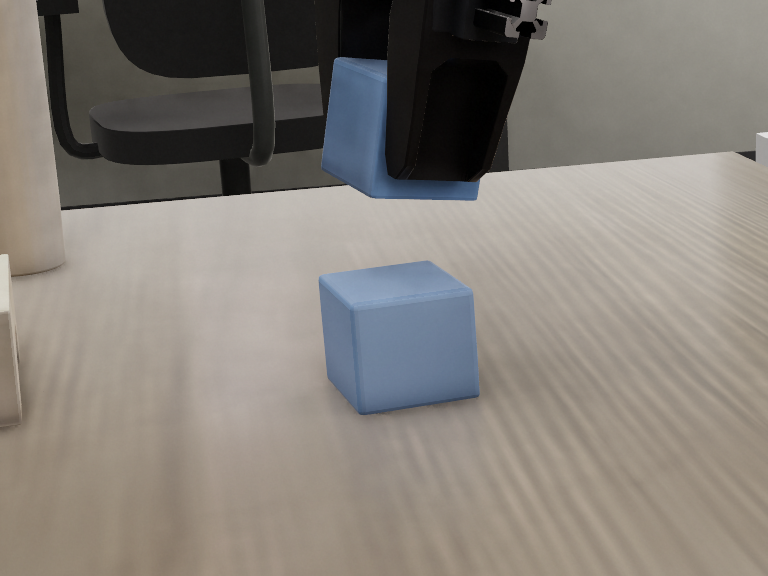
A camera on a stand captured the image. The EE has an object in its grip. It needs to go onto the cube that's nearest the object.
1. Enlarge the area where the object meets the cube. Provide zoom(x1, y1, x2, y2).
zoom(300, 110, 570, 380)
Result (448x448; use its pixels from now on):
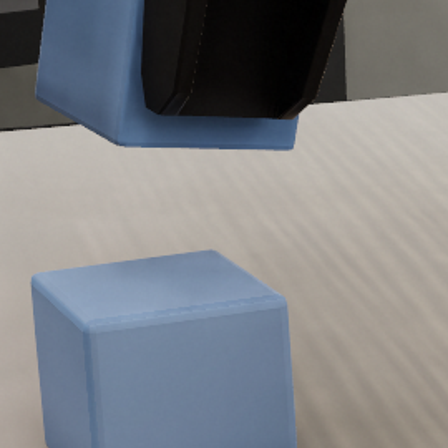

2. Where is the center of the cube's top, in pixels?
(154, 282)

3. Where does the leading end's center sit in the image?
(162, 123)

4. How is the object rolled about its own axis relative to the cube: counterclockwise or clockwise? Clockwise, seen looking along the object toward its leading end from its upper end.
Counterclockwise

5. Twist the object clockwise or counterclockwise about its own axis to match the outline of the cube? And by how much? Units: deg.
Clockwise, 9.0 deg

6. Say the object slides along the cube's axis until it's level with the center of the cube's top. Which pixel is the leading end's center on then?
(169, 253)

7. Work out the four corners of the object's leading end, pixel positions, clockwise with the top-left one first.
(31, 97), (202, 102), (298, 151), (116, 147)

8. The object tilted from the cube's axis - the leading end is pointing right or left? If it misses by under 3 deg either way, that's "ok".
Left

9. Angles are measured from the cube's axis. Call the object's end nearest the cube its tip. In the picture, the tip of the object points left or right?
left

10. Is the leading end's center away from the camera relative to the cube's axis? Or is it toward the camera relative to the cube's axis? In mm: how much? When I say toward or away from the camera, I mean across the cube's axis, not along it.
Away, 15.2 mm

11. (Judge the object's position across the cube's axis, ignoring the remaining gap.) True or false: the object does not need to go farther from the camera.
True

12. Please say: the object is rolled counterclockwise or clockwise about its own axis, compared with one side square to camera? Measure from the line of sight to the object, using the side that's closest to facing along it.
Counterclockwise

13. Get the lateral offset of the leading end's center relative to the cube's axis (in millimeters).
15.4 mm
